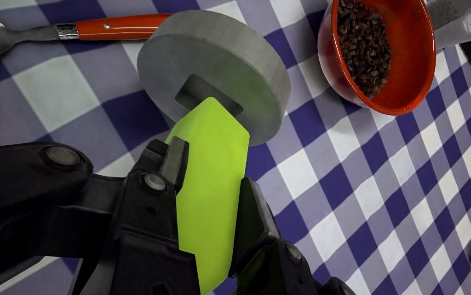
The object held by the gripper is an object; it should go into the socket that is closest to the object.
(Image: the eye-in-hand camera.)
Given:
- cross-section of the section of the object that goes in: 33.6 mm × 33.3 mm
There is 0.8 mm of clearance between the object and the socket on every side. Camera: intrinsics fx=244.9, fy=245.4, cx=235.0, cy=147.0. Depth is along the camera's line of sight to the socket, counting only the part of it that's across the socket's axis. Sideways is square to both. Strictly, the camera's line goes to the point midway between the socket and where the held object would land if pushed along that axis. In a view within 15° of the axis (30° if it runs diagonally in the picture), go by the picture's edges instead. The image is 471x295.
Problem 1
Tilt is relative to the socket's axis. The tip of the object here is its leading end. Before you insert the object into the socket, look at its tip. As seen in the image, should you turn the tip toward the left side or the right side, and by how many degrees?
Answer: The right side, 3 degrees
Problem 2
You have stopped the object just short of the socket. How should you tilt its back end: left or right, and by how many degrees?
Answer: Left, 3°
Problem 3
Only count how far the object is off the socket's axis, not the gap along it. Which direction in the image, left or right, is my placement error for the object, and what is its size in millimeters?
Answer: Right, 9 mm
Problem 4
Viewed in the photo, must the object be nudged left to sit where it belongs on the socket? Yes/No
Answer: Yes
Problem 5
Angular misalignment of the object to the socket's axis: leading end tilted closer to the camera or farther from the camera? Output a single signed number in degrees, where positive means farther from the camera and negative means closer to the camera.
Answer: 25
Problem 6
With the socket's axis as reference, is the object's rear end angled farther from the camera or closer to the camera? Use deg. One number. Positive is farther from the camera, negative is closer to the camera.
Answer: -25
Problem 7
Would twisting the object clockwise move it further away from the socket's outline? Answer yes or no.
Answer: Yes
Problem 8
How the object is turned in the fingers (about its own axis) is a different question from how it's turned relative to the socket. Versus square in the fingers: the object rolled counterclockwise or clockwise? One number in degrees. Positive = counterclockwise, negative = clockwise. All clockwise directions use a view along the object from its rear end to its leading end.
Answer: -13
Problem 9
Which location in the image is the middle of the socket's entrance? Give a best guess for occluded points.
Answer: [207, 104]
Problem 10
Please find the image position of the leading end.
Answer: [212, 128]
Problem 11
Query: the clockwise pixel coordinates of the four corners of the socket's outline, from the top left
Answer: [192, 71], [245, 109], [218, 129], [173, 99]
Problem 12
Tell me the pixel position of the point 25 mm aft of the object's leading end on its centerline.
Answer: [202, 156]
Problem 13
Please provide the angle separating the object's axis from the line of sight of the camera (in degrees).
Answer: 37
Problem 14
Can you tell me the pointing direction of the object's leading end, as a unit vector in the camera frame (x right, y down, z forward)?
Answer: [0.13, -0.62, 0.77]
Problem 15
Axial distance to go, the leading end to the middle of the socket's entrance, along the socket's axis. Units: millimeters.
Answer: 13 mm
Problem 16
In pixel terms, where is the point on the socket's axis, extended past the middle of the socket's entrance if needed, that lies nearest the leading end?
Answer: [198, 120]
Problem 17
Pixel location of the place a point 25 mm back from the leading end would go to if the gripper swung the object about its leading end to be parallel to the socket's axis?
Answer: [194, 165]
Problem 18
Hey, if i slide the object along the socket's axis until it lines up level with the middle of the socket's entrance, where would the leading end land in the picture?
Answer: [220, 112]
